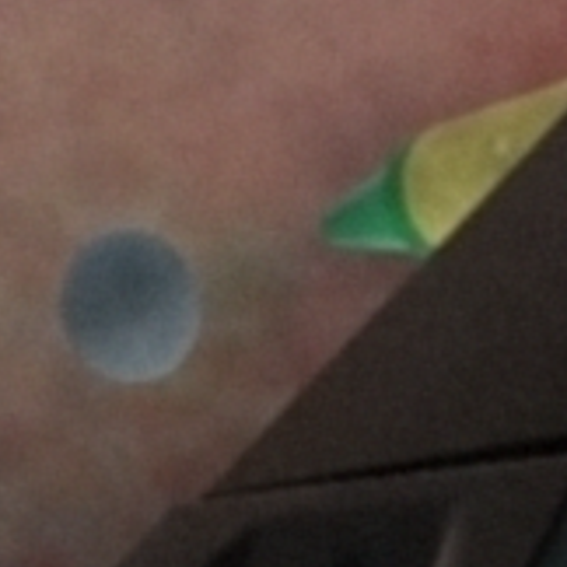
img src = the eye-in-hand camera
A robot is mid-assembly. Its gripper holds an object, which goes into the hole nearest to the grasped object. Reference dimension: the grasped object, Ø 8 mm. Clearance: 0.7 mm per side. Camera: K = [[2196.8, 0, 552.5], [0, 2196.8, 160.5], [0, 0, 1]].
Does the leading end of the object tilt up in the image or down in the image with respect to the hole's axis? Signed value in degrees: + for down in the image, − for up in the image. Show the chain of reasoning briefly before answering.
Leading end at [332, 228]
10 mm back along its center line: [421, 201]
If it were straight, that would be at [420, 200]
The difference has a component of 1.4 px down in the image
At about 16.86 px/mm, that's 1.4 / 16.86 = 0.1 mm
Its back end leans asin(0.1 / 10) = 1° that way, so its leading end points up in the image
Answer: -1
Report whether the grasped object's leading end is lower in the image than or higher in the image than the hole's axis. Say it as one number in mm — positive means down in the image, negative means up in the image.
-0.9
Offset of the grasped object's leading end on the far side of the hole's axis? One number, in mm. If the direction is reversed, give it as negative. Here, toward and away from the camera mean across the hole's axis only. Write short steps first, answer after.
Leading end at [332, 228], hole at [131, 305]
Gap along the axis ≈ 3.6 mm
Pushed straight in, it lands at [303, 237]
Its miss has a component of 184.2 px away from the camera
Scale that way ≈ 14.14 px/mm
Offset = 184.2 / 14.14 = 13.0 mm
Answer: 13.0
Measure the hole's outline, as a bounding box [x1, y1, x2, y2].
[60, 229, 200, 382]
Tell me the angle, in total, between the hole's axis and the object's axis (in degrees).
1°
